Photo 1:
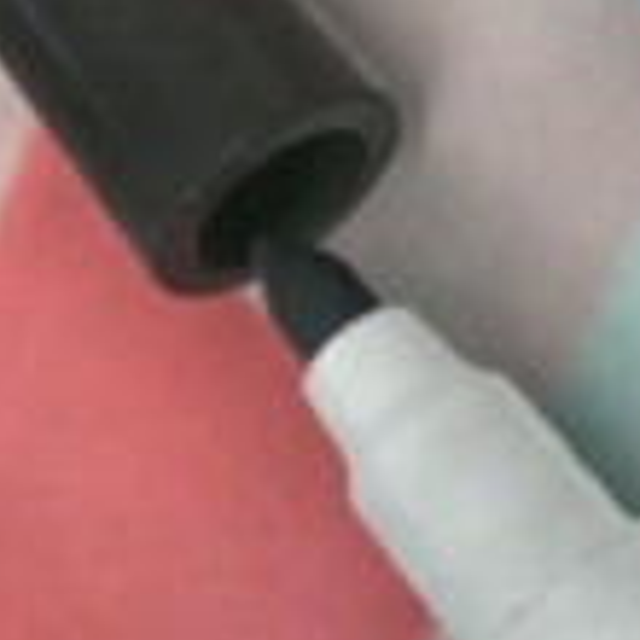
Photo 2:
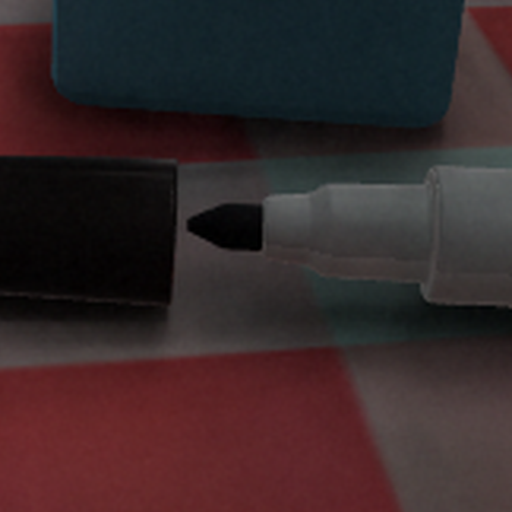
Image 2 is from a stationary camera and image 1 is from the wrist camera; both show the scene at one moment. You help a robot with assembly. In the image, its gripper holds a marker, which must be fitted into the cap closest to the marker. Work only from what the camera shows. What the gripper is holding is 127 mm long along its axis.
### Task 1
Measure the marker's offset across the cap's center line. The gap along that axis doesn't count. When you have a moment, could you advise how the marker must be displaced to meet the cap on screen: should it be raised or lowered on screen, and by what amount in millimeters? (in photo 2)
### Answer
Lowered, 1 mm
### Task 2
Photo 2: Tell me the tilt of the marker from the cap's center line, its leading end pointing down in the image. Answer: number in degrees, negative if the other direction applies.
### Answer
1
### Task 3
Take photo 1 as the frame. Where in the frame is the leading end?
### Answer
(264, 235)
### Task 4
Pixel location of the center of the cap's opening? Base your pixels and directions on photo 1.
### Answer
(283, 199)
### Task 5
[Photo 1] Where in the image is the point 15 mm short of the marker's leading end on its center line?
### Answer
(431, 443)
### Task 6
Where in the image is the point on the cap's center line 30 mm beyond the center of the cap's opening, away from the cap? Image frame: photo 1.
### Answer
(625, 628)
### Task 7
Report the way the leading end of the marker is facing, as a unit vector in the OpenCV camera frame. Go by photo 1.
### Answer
[-0.64, -0.69, 0.34]
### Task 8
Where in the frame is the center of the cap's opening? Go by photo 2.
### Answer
(175, 232)
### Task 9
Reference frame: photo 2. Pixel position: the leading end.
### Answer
(187, 224)
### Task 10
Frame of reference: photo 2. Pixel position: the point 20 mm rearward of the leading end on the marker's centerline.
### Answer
(370, 231)
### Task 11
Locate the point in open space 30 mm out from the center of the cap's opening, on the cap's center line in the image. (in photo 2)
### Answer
(446, 245)
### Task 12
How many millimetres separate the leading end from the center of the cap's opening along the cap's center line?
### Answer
1 mm
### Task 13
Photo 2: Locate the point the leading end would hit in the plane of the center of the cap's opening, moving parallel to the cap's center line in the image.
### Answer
(175, 224)
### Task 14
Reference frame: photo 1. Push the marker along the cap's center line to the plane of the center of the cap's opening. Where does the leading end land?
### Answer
(250, 218)
